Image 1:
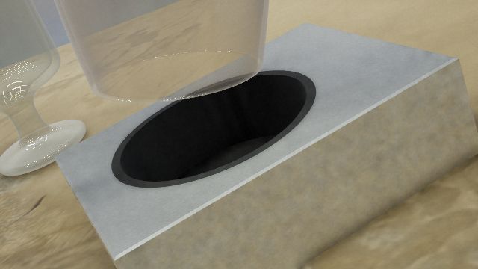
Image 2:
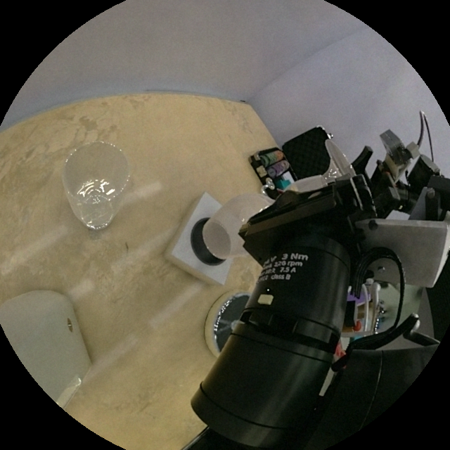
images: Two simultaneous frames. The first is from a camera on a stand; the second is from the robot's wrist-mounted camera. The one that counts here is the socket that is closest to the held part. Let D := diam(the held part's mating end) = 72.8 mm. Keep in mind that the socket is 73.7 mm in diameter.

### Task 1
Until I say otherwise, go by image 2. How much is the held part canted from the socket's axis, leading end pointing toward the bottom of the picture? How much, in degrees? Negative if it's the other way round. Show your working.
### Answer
Leading end at (218, 239)
50 mm back along its center line: (244, 225)
If it were straight, that would be at (241, 232)
The difference has a component of 5.9 px toward the top of the picture
At about 0.76 px/mm, that's 5.9 / 0.76 = 7.8 mm
Its tail end leans asin(7.8 / 50) = 9° that way, so its leading end points toward the bottom of the picture
Answer: 9

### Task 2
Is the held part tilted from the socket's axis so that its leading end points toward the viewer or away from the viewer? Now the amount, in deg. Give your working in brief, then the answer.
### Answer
If it were straight, the held part would be seen about 40° from end-on
It's seen about 52° from end-on
Its tail end leans 52 - 40 = 12° away from the viewer, so its leading end points toward the viewer
Answer: Toward, 12 deg

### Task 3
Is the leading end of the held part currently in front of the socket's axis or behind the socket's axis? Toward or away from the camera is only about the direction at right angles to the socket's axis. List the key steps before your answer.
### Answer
Image 2: leading end at (218, 239), socket at (212, 241)
Image 1: leading end at (177, 75), socket at (211, 123)
Let g be the gap along the axis, d the offset away from image 2's camera, and s the offset downward in image 2
s ≈ 0.7 mm
In image 2 it looks 9.6 mm out along the axis: 0.61 g + 0.79 d = 9.6
In image 1 it looks 20.8 mm out along the axis: 0.92 g - 0.18 d - 0.33 s = 20.8
Solving: g = 21.9 mm, d = -4.8 mm
Answer: In front
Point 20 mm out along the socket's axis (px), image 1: (191, 76)
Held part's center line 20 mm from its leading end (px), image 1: (169, 20)
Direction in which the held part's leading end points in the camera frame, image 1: [0.12, 0.93, 0.35]
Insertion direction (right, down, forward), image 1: [0.35, 0.84, 0.41]
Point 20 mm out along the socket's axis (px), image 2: (219, 238)
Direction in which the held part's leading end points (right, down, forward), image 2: [-0.71, 0.43, 0.56]
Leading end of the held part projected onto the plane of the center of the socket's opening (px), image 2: (210, 242)
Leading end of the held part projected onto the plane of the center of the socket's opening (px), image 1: (200, 126)

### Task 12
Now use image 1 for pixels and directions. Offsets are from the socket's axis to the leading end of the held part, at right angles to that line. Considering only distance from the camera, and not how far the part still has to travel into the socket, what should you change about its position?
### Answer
Move it closer to the camera

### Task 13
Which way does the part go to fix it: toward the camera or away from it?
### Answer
Toward the camera, 1.7 mm.

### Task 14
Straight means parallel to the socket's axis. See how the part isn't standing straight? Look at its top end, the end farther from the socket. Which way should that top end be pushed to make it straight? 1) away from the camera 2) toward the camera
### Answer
2

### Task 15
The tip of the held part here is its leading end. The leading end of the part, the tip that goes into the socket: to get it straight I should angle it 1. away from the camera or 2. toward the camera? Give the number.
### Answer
1

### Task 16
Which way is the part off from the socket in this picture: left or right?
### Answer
left

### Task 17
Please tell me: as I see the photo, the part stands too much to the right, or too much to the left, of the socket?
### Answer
Too much to the left
